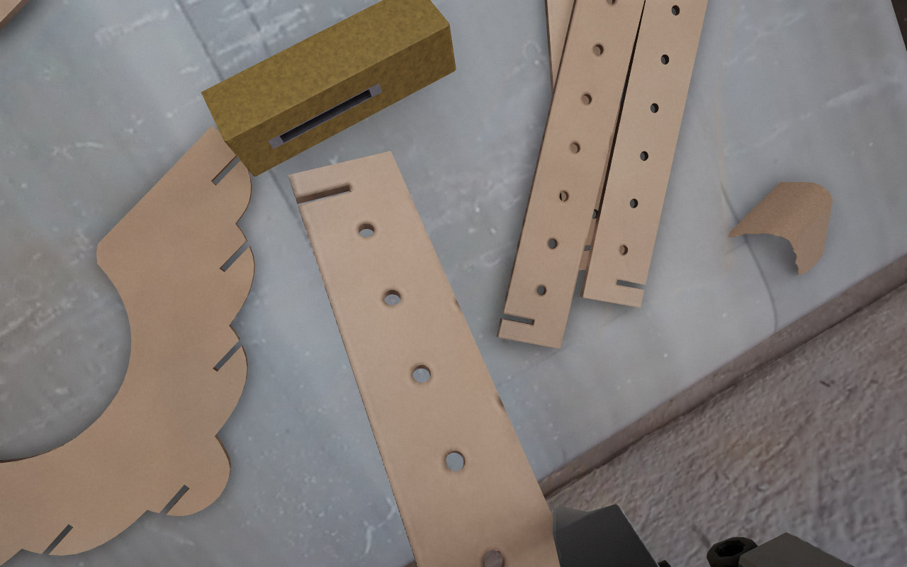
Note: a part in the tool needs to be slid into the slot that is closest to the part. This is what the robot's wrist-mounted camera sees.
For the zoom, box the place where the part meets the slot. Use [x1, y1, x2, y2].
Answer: [90, 27, 630, 567]
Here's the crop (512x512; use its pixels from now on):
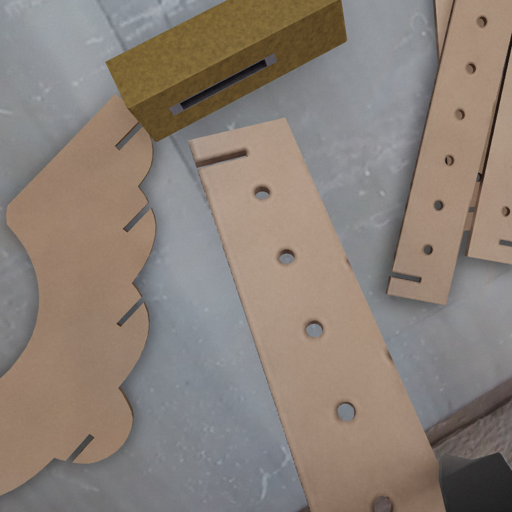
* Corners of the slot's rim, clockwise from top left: x=179, y=103, x=264, y=58, x=267, y=66, x=183, y=109
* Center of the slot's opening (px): x=224, y=84
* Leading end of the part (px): x=238, y=131
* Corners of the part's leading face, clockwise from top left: x=187, y=140, x=285, y=117, x=285, y=123, x=189, y=146
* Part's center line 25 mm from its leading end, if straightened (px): x=269, y=184
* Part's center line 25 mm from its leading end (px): x=260, y=189
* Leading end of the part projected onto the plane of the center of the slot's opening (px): x=213, y=88
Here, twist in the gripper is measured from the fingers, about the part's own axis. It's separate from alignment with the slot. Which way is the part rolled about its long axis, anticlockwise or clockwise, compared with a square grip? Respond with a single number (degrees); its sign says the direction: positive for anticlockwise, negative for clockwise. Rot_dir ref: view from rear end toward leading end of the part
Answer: -18
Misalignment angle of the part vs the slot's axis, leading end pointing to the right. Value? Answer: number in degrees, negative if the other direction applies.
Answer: 7
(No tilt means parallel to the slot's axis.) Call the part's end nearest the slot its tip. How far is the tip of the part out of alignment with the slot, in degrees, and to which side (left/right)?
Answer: 7 degrees, right
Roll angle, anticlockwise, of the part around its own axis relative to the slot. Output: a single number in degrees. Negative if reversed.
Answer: -14
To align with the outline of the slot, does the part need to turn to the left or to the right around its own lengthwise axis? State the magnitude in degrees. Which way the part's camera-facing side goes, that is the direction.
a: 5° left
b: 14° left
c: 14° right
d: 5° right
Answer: b
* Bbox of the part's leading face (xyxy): [187, 117, 285, 146]
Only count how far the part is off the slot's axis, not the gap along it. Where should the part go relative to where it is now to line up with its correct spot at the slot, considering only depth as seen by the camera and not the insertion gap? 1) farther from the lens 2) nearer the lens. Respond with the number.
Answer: 1
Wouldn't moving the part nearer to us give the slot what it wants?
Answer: No
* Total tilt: 7°
